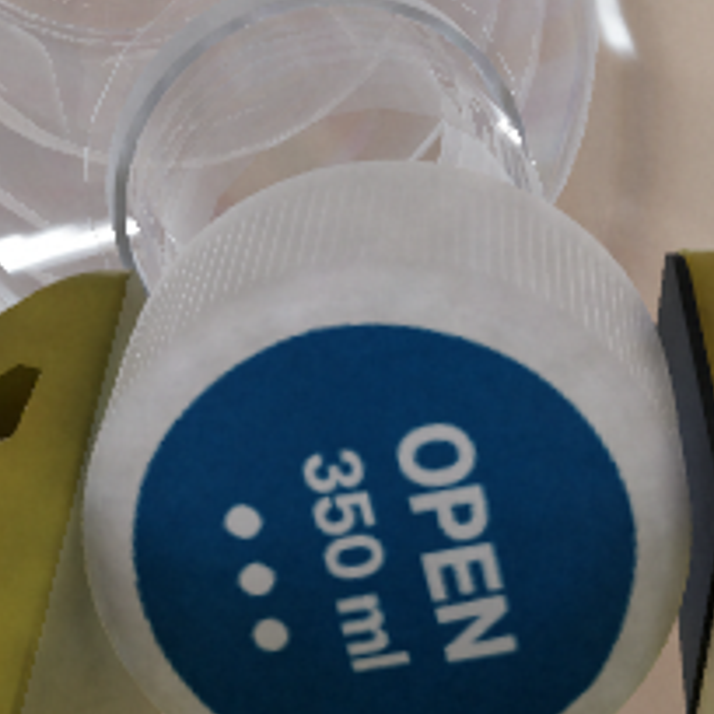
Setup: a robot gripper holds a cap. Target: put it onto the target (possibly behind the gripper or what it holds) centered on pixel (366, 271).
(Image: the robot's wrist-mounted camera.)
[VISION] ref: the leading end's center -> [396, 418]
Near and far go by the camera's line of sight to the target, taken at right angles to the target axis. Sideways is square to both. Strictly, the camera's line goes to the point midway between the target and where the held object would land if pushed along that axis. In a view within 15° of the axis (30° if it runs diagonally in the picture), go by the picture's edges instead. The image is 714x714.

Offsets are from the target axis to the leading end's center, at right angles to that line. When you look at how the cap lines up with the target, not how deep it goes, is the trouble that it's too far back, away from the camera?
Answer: No
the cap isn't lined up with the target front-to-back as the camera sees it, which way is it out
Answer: forward, toward the camera
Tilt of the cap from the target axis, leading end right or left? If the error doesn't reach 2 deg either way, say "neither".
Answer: right
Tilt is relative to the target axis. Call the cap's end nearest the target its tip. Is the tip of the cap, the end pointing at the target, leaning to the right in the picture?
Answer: Yes
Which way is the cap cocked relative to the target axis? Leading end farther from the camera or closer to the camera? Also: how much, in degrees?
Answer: farther, 8 deg
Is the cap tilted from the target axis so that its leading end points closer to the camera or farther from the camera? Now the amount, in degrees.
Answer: farther, 8 deg
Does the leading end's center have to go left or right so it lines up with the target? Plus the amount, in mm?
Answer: right, 2.5 mm
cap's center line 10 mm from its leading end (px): [389, 507]
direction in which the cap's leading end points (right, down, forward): [0.01, -0.29, 0.96]
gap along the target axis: 20.2 mm
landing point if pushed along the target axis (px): [324, 273]
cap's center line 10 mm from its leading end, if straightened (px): [441, 509]
